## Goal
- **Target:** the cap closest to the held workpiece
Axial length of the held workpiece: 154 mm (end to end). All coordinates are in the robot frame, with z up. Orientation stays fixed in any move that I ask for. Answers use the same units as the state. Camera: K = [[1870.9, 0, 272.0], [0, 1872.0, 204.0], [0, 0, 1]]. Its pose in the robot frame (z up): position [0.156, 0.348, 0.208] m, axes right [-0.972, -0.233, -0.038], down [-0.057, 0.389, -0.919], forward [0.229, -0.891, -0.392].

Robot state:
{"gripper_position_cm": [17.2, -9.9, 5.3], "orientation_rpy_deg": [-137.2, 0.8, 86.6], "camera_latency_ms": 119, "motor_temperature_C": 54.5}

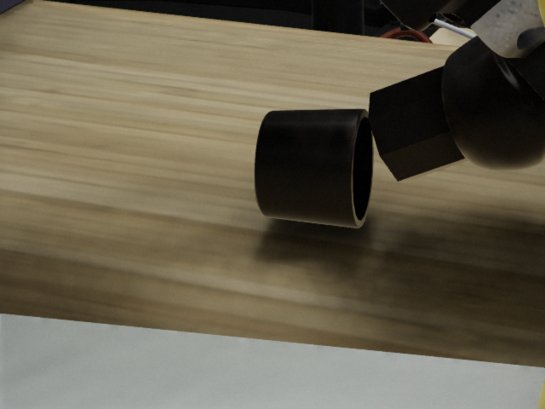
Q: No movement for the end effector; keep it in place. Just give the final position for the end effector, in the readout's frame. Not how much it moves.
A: [17.2, -9.9, 5.3]
